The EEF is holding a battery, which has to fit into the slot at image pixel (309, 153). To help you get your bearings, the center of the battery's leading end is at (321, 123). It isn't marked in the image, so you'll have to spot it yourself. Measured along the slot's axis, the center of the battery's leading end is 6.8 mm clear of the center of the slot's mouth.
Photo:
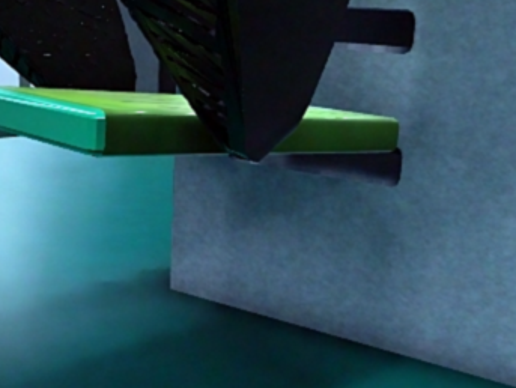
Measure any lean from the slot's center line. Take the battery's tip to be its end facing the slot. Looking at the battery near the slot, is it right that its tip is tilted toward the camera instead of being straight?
Yes

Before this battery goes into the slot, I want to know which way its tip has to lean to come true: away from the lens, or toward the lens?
Away from the lens

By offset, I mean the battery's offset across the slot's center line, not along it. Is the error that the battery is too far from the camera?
No

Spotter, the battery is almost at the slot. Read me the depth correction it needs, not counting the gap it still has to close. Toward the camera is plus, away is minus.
-7.6 mm

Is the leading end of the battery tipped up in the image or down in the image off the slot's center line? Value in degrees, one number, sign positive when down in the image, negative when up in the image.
8.7

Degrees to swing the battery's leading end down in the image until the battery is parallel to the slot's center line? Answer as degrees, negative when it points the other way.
-8.7

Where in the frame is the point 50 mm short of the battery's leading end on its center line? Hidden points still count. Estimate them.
(62, 117)

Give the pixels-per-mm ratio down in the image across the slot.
5.3

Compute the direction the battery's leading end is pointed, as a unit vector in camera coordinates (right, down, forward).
[0.73, -0.05, 0.68]

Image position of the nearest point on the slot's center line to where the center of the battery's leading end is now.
(291, 158)

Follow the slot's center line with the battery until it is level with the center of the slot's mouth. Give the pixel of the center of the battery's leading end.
(339, 119)

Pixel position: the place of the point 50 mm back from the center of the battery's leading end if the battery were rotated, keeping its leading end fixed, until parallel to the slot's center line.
(131, 159)
